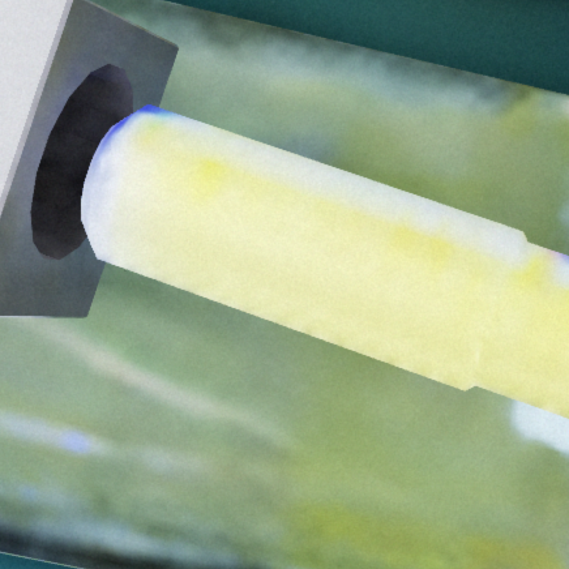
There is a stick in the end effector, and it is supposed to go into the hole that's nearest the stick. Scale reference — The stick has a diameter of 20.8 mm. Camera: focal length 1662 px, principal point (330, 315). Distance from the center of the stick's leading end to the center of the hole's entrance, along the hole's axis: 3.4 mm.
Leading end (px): (106, 175)
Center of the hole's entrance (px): (84, 163)
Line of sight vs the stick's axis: 71°
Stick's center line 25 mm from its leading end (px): (284, 237)
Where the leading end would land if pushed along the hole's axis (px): (83, 167)
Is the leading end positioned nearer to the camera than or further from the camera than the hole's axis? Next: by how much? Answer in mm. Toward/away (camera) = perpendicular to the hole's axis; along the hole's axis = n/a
0.2 mm further
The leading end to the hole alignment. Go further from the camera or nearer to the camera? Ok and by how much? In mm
0.2 mm nearer
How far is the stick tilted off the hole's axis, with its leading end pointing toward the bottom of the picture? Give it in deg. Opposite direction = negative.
1
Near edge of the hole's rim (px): (43, 148)
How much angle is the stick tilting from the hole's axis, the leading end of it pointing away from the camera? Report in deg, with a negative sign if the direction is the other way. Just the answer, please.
-3
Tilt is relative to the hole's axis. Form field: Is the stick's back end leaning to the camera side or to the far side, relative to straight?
The back end leans 3° to the far side.
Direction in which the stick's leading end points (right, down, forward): [-0.93, -0.33, 0.17]
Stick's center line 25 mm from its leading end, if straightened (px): (281, 239)
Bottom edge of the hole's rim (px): (49, 261)
